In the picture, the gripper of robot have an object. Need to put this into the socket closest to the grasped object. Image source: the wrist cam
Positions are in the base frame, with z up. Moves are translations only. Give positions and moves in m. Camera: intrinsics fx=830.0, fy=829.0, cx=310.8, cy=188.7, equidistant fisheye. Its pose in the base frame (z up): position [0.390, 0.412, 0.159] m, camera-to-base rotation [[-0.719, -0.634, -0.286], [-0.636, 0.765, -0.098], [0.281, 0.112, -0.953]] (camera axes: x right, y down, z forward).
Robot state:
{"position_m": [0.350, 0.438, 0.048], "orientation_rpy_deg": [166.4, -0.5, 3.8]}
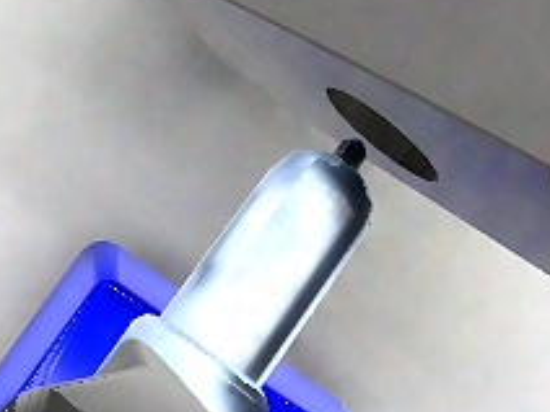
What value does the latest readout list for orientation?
[166.4, -0.5, 3.8]
